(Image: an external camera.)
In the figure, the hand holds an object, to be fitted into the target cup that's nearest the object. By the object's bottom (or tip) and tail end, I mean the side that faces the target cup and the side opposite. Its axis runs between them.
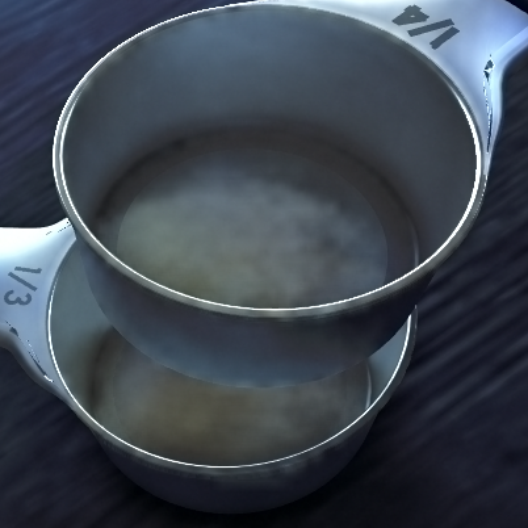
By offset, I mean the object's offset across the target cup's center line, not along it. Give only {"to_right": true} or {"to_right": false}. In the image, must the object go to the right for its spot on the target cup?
{"to_right": false}
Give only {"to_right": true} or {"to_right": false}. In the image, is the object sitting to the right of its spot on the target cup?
{"to_right": true}
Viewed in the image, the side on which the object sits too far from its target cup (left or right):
Right
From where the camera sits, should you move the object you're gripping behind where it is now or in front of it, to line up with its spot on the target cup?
In front
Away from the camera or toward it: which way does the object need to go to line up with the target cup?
toward
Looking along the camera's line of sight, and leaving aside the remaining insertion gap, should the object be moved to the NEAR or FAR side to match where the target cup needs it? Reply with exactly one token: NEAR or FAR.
NEAR
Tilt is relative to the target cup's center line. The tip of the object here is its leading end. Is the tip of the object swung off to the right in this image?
No.
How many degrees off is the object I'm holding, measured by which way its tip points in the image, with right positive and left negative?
-5°
